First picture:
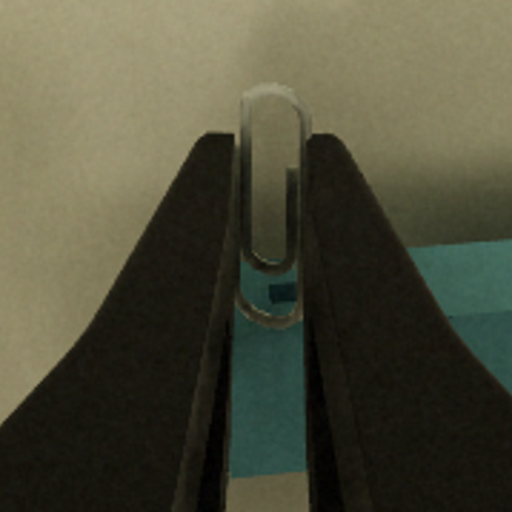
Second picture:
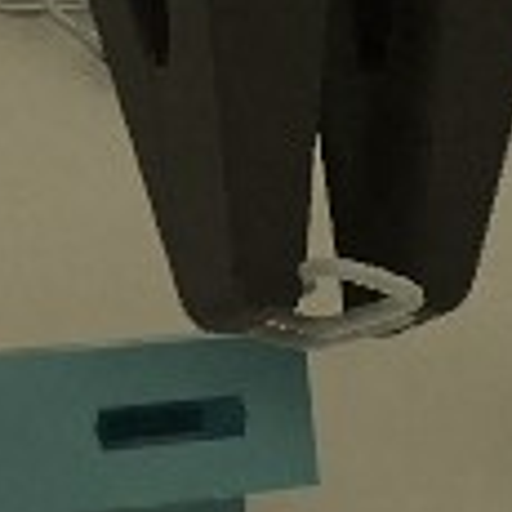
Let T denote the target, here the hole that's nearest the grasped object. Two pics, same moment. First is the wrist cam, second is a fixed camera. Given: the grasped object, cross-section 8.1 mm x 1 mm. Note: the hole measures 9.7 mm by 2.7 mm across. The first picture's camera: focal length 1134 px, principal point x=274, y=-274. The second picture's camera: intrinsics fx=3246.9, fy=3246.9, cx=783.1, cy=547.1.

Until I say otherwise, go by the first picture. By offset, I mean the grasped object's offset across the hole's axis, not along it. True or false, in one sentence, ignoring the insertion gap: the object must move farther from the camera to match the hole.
True, it must move farther from the camera.
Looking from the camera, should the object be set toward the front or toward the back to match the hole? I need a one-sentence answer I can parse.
It should be set toward the back.
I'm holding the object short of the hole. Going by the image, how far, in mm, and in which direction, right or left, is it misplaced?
4.6 mm, left
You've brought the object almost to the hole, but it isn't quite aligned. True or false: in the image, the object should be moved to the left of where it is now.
False
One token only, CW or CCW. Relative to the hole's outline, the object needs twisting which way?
CCW
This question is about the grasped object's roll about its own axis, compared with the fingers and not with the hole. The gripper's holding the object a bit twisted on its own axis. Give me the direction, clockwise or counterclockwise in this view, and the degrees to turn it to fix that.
Counterclockwise, 18°
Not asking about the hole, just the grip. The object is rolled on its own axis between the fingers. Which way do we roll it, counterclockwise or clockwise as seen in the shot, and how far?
Counterclockwise, 18°
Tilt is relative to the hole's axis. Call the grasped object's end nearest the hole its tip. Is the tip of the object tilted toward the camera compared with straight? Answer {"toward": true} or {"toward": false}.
{"toward": false}
